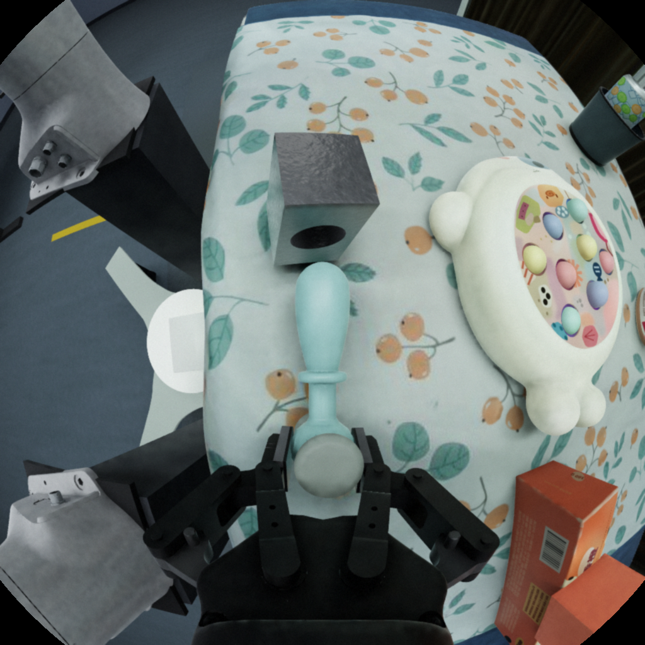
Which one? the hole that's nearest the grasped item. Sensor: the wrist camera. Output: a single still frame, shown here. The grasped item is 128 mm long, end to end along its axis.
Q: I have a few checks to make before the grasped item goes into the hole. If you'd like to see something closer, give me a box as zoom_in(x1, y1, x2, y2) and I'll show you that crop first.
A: zoom_in(200, 180, 470, 450)
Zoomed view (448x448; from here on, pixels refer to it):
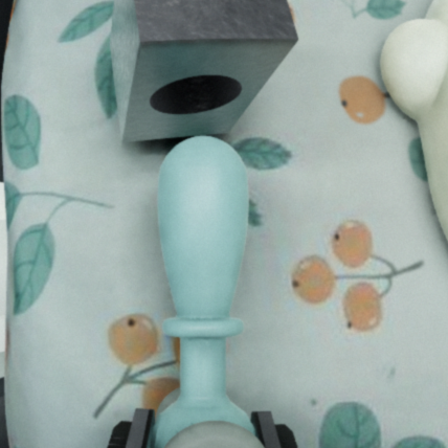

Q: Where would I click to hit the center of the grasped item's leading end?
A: [203, 137]

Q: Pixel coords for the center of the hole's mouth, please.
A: [196, 96]

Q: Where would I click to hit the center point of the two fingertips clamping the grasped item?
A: [202, 439]

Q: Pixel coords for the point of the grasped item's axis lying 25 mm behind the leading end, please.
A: [202, 205]

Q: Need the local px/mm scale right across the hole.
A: 2.8

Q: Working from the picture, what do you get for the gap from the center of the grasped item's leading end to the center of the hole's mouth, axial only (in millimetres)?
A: 13.1

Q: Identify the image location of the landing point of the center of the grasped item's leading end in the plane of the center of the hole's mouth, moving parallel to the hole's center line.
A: [197, 105]

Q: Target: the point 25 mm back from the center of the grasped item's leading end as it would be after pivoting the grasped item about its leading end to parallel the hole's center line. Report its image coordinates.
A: [215, 204]

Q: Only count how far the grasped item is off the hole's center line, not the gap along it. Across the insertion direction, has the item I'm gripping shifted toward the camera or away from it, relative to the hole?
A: It has shifted away from the camera.

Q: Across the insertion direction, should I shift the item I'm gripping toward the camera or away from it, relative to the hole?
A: I should shift it toward the camera.

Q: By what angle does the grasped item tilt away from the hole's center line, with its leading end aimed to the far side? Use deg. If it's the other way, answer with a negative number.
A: 0.6

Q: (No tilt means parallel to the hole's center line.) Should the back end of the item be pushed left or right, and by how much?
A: Right, 10.0°
